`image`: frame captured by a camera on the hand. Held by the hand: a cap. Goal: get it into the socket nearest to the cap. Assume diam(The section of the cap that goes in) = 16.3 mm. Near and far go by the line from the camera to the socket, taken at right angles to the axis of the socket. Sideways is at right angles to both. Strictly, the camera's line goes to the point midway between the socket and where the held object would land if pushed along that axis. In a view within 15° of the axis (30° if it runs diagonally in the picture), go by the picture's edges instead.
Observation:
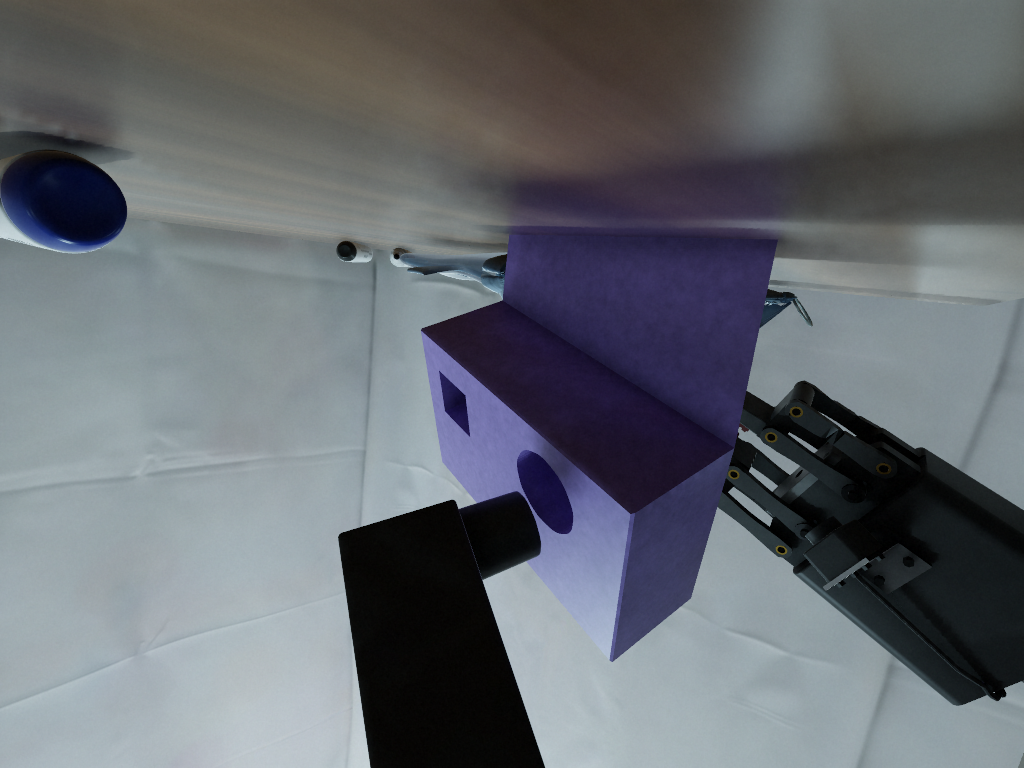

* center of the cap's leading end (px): (528, 522)
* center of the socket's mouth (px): (543, 492)
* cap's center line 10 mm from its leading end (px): (487, 537)
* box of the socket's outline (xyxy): [516, 449, 573, 533]
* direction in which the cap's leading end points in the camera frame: [0.92, -0.26, 0.28]
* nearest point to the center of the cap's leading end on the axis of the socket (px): (514, 508)
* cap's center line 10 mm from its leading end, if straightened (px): (491, 544)
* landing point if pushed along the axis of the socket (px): (557, 505)
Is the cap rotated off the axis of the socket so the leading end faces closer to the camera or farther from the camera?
closer
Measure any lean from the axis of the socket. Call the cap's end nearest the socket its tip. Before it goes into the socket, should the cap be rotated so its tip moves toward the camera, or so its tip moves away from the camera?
It should be rotated so its tip moves away from the camera.
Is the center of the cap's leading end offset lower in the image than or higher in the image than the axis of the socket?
lower
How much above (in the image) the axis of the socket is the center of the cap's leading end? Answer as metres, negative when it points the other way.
-0.0042
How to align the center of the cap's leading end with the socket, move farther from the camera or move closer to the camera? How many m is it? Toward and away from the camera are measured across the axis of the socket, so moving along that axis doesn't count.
0.0034 m farther
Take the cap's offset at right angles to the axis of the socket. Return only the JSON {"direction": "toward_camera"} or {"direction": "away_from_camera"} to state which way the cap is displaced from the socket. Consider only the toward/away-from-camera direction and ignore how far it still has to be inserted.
{"direction": "toward_camera"}
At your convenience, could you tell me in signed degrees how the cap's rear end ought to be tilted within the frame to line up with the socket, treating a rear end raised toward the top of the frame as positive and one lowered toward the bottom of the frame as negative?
-9.5°
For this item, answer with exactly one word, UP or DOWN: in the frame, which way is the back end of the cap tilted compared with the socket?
UP
